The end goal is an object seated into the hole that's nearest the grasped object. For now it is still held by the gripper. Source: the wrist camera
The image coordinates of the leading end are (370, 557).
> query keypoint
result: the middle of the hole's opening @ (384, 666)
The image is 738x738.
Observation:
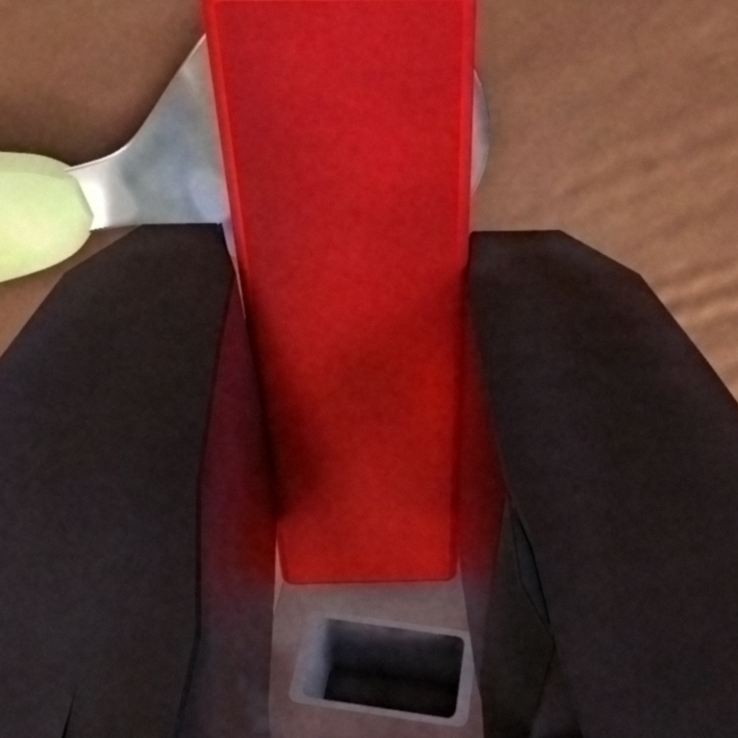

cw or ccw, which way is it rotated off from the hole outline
ccw

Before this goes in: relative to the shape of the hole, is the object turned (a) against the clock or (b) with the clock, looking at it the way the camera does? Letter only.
a

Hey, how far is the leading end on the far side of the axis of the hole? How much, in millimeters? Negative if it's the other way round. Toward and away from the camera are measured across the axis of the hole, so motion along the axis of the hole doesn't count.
+0.3

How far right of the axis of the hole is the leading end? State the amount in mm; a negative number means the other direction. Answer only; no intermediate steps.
-0.6

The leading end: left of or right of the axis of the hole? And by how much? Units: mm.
Left, 0.6 mm

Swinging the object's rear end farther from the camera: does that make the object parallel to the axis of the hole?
No

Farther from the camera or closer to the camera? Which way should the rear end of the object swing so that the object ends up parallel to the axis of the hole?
Closer

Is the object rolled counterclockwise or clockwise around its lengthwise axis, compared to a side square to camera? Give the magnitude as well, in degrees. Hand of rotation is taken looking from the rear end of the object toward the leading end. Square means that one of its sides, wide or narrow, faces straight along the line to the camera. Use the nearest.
Clockwise, 2.7°
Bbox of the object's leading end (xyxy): [281, 527, 457, 589]
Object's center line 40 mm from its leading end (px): (349, 126)
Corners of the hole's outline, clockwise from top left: (320, 617), (465, 637), (454, 718), (300, 695)
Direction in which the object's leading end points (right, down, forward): [0.00, 0.79, 0.61]
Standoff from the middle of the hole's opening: 26.7 mm
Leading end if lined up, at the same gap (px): (376, 558)
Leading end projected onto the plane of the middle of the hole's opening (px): (380, 664)
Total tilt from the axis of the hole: 17.3°
